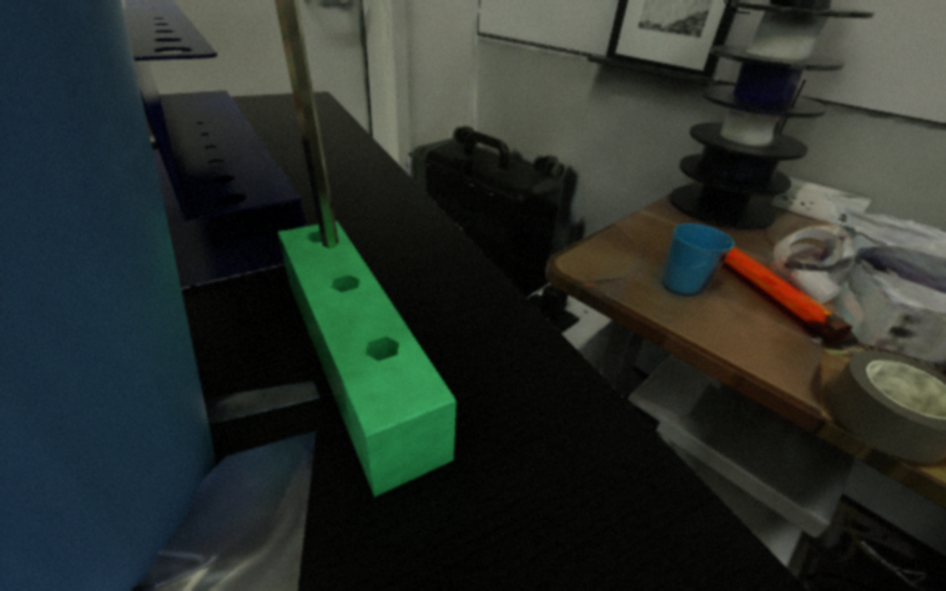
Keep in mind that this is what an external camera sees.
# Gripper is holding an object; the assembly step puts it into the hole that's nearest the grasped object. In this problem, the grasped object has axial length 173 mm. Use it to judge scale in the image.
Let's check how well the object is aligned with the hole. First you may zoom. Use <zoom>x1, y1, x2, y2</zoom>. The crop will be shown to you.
<zoom>250, 150, 430, 330</zoom>
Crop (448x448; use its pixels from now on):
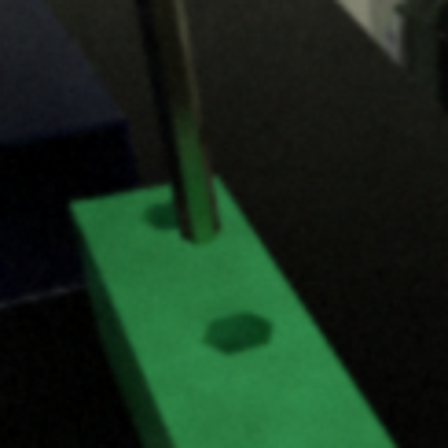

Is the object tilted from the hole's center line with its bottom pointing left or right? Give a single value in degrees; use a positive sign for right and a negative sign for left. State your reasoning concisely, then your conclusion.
Bottom at (201, 238)
20 mm back along its center line: (180, 70)
If it were straight, that would be at (174, 71)
The difference has a component of 5.6 px right
At about 10.0 px/mm, that's 5.6 / 10.0 = 0.6 mm
Its back end leans asin(0.6 / 20) = 2° that way, so its bottom points left
=> -2

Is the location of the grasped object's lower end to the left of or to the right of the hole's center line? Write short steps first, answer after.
Bottom at (201, 238), hole at (238, 332)
Gap along the axis ≈ 15.1 mm
Pushed straight in, it lands at (218, 345)
Its miss has a component of 22.1 px left
Scale that way ≈ 8.37 px/mm
Offset = 22.1 / 8.37 = 2.6 mm
=> Left

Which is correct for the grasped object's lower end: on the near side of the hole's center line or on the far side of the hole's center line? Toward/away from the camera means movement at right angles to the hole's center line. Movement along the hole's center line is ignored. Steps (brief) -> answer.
Bottom at (201, 238), hole at (238, 332)
Gap along the axis ≈ 15.1 mm
Pushed straight in, it lands at (218, 345)
Its miss has a component of 10.0 px to the near side
Scale that way ≈ 4.63 px/mm
Offset = 10.0 / 4.63 = 2.2 mm
=> Near side
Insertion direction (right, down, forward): [-0.05, 0.80, 0.60]
